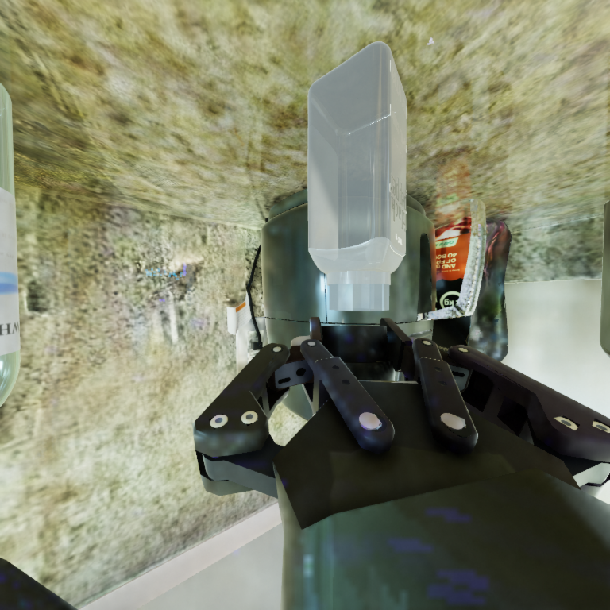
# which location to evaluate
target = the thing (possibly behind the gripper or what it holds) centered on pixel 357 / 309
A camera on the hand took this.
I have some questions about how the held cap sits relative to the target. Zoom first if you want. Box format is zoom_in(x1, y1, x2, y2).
zoom_in(280, 290, 400, 410)
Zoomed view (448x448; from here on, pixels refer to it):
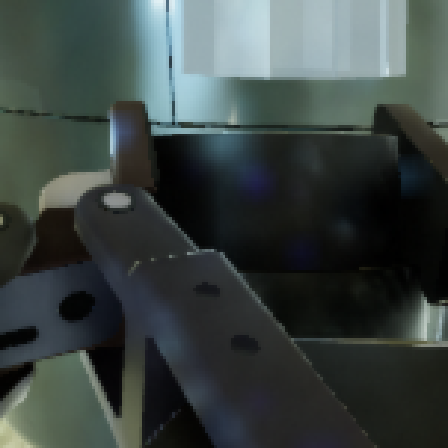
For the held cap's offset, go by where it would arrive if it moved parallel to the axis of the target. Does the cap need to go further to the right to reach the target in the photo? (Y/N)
Y
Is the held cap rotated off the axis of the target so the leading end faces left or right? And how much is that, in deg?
left, 2°
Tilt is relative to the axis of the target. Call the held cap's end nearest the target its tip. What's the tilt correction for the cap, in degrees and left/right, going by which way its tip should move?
2° right
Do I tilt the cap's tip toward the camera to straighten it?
Yes.
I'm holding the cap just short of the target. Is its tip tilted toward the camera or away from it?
Away from the camera.
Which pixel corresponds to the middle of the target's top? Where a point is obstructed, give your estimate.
(288, 73)
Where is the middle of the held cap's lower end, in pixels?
(266, 136)
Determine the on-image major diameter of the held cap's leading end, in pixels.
252 px
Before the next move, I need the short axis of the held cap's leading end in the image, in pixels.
14 px
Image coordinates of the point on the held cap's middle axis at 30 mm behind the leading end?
(271, 299)
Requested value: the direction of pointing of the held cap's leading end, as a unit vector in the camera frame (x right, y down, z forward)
[0.00, -0.99, 0.15]
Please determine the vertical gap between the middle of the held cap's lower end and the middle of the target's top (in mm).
12.1 mm
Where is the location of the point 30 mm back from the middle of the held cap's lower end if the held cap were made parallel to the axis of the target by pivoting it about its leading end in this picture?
(265, 293)
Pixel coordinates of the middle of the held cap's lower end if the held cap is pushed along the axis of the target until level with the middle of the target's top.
(266, 72)
